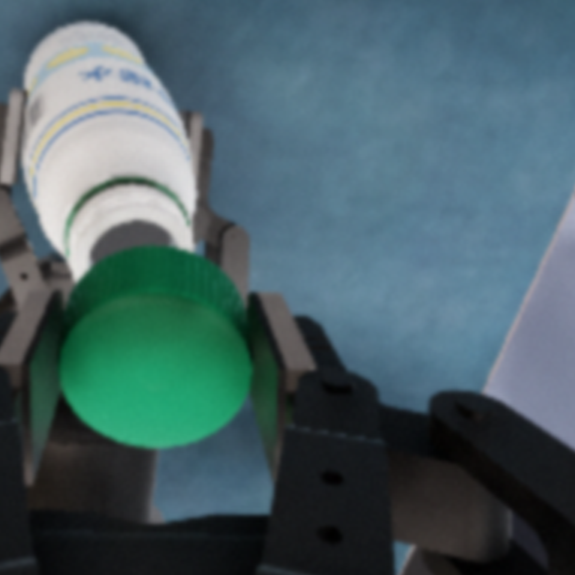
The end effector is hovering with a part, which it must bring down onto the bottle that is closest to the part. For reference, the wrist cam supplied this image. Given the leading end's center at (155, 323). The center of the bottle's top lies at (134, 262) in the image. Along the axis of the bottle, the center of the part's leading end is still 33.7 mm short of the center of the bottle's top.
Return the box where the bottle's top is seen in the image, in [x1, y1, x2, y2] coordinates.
[73, 206, 194, 315]
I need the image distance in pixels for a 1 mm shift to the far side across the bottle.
3.1
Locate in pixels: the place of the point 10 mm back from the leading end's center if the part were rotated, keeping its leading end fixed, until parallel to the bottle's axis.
(162, 351)
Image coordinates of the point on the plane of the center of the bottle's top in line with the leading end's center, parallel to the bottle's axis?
(134, 249)
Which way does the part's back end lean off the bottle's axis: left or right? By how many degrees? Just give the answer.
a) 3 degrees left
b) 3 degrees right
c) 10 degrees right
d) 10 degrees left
d
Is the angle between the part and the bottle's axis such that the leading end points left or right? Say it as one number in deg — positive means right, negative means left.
10
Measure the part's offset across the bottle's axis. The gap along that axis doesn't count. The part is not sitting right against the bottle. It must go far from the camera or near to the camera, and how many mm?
Far from the camera, by 4 mm.
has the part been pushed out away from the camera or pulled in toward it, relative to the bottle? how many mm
pulled in toward the camera, 4 mm
